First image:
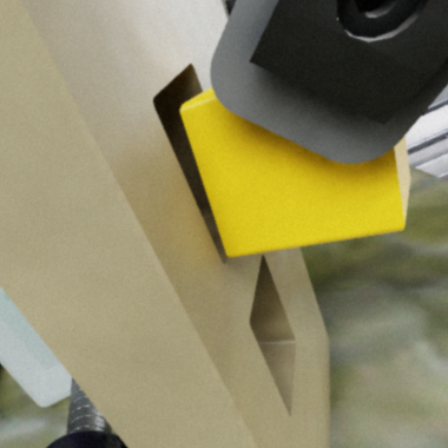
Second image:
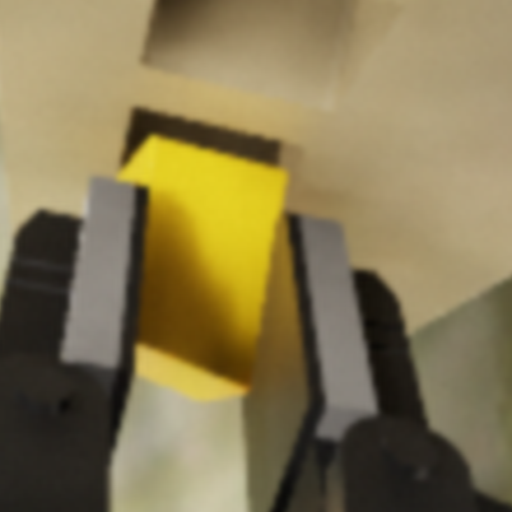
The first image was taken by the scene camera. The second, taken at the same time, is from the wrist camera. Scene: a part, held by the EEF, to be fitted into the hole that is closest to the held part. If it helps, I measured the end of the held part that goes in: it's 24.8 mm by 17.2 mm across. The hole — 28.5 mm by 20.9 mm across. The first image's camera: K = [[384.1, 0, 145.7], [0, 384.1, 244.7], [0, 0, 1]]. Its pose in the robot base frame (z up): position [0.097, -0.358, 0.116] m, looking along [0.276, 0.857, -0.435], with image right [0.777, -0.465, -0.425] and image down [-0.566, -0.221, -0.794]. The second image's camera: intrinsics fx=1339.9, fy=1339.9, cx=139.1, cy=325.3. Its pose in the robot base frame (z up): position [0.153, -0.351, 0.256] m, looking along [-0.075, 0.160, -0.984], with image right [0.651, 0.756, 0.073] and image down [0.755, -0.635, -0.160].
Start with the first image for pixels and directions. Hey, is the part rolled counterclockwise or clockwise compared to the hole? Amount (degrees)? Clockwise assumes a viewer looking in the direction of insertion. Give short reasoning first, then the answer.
Across its leading end, its midline runs from [195, 95] to [238, 236]
Matched to the hole, that would run from [192, 97] to [240, 231]
So it's rolled about 8° clockwise
Answer: 8° clockwise

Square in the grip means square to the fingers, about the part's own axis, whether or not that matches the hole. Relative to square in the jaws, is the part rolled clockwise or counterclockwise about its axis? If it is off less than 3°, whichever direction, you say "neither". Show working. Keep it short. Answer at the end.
Across its leading end, its midline runs from [195, 95] to [238, 236]
Square in the fingers, that would run from [193, 96] to [239, 233]
So it's rolled about 5° clockwise
Answer: Clockwise

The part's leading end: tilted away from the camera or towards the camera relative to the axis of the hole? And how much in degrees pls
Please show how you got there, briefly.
Leading end at [218, 170]
10 mm back along its center line: [280, 154]
If it were straight, that would be at [279, 153]
The difference has a component of 0.3 px away from the camera
At about 1.24 px/mm, that's 0.3 / 1.24 = 0.2 mm
Its back end leans asin(0.2 / 10) = 1° that way, so its leading end points towards the camera
Answer: 1° towards

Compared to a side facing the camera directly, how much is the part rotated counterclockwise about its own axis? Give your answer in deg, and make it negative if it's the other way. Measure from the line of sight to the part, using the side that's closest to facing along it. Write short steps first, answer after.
Across its leading end, its midline runs from [195, 95] to [238, 236]
Square to the camera, that would run from [201, 94] to [234, 242]
So it's rolled about 14° counterclockwise
Answer: 14

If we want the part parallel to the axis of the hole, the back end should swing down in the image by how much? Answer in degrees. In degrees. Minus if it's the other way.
-1
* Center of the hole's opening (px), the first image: [207, 162]
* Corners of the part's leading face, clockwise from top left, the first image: [177, 105], [208, 87], [246, 216], [228, 260]
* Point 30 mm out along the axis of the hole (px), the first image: [427, 96]
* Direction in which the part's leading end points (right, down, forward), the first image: [-0.85, 0.15, 0.50]
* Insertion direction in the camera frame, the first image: [-0.84, 0.16, 0.52]
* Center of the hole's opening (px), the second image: [205, 161]
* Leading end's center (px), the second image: [197, 174]
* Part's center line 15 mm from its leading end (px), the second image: [174, 289]
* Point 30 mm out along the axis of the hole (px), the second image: [154, 395]
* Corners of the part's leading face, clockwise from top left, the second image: [153, 133], [291, 169], [235, 209], [115, 178]
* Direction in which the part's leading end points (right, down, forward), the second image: [0.20, -0.97, 0.14]
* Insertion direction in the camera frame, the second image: [0.21, -0.96, 0.17]
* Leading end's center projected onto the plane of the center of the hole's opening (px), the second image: [200, 164]
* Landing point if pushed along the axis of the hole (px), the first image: [210, 172]
